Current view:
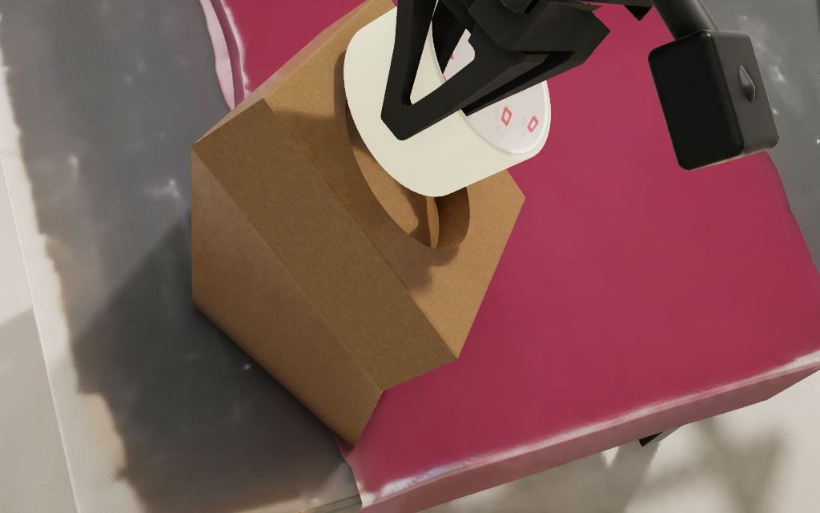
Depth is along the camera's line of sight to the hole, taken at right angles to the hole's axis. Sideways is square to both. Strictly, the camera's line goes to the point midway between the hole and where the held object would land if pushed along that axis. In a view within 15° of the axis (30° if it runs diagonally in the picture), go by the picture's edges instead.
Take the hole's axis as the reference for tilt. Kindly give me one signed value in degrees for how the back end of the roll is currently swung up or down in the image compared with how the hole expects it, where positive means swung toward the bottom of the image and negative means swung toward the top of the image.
+3°
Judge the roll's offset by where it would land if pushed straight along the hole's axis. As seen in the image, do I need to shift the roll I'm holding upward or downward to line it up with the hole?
downward
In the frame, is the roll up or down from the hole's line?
It's up from the line in the frame.
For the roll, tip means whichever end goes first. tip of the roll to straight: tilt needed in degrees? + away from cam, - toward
-9°
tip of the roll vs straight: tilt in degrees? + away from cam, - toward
+9°
